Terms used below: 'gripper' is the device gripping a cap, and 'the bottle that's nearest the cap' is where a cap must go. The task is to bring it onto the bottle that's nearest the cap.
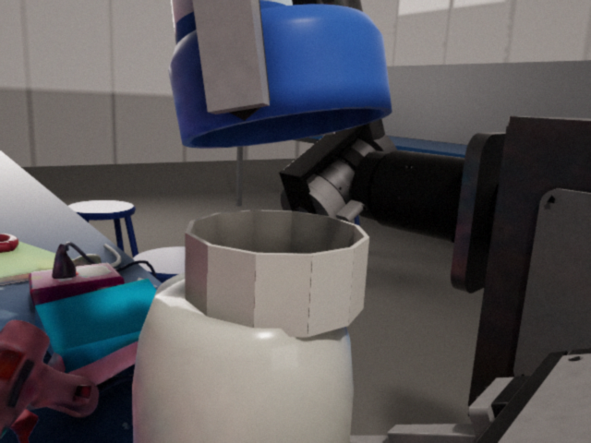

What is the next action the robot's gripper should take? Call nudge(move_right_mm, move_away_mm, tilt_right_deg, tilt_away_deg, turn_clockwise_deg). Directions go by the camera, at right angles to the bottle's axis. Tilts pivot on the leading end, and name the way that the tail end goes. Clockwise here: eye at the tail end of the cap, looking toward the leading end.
nudge(-1.8, -1.6, 11, -10, 0)
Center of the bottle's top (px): [277, 228]
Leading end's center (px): [287, 130]
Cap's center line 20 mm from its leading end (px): [276, 60]
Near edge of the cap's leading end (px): [284, 114]
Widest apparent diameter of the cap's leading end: 212 px
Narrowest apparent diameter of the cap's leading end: 26 px
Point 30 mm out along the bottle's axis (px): [281, 126]
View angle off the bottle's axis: 76°
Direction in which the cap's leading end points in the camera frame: [0.15, 0.99, 0.05]
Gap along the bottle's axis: 29.0 mm
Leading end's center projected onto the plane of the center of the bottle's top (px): [283, 227]
